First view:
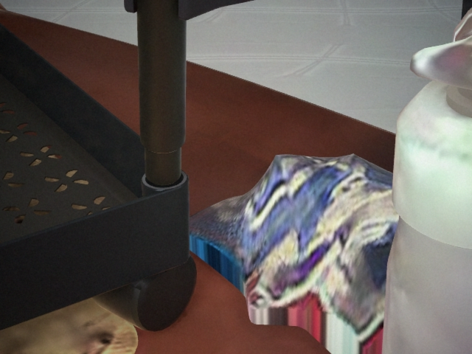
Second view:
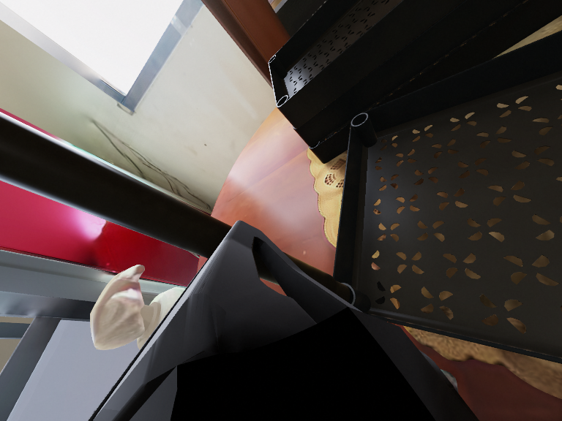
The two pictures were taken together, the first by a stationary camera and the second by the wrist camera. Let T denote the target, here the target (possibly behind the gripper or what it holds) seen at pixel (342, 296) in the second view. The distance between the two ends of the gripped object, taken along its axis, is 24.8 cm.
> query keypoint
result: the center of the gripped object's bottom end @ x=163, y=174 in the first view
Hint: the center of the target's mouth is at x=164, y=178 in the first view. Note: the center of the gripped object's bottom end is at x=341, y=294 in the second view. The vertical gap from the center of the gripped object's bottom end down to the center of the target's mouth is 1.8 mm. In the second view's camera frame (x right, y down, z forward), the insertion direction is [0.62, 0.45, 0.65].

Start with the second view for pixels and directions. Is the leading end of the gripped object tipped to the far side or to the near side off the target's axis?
near side
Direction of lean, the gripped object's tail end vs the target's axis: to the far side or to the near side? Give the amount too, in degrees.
far side, 12 deg
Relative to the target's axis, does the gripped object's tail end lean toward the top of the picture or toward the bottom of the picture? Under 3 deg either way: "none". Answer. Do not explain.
none
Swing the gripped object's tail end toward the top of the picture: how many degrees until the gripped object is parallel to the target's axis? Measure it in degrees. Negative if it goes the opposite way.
-1
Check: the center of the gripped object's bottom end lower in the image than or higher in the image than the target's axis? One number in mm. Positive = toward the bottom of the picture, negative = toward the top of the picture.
-0.5
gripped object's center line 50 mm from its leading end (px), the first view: x=162, y=66
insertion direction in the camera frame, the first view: [0.02, 0.87, 0.49]
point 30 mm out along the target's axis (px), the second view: x=321, y=287
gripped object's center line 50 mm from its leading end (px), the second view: x=288, y=271
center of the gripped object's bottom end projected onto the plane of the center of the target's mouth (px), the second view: x=342, y=295
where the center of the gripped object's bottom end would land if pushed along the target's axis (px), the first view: x=163, y=178
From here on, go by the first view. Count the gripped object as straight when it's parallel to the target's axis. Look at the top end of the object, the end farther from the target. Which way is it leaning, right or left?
Right
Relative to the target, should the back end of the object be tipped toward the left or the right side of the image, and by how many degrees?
Toward the left side, 2 degrees
